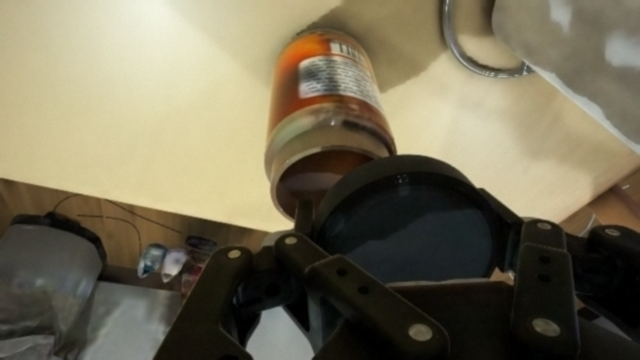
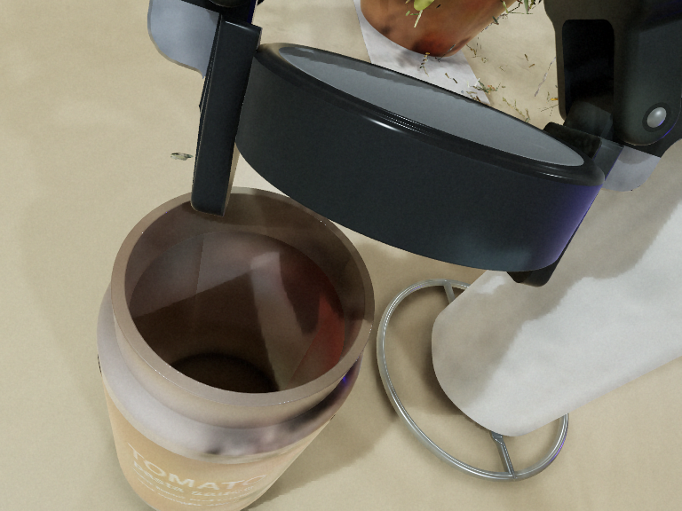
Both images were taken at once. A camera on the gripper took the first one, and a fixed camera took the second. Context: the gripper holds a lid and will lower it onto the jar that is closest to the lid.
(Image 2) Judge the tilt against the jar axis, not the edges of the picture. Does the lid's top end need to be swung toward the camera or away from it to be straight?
The top end needs to be swung toward the camera.

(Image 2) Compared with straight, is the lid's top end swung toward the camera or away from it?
The top end is swung away from the camera.

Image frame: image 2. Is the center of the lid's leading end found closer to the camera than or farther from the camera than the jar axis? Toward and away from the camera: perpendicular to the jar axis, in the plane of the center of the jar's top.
farther

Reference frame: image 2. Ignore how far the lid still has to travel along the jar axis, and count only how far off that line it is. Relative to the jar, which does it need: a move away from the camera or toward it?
toward

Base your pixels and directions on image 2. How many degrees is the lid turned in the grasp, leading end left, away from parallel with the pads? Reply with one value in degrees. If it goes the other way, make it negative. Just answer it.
0

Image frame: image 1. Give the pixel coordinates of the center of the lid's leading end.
(397, 234)

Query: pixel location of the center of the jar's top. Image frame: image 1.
(333, 193)

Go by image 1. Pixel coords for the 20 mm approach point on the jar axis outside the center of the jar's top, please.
(336, 224)

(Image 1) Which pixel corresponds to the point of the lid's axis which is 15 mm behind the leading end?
(406, 255)

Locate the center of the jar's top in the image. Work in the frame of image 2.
(255, 278)

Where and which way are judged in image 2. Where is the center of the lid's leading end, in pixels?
(399, 177)

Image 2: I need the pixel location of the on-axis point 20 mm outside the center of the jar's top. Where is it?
(270, 227)

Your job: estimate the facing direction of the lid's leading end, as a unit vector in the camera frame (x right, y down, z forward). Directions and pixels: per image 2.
[-0.30, 0.83, 0.47]

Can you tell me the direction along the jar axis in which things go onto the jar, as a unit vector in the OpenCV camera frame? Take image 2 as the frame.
[-0.31, 0.60, 0.74]

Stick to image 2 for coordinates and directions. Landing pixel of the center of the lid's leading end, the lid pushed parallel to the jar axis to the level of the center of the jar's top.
(348, 267)

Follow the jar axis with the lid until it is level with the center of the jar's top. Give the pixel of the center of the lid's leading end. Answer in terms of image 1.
(383, 176)
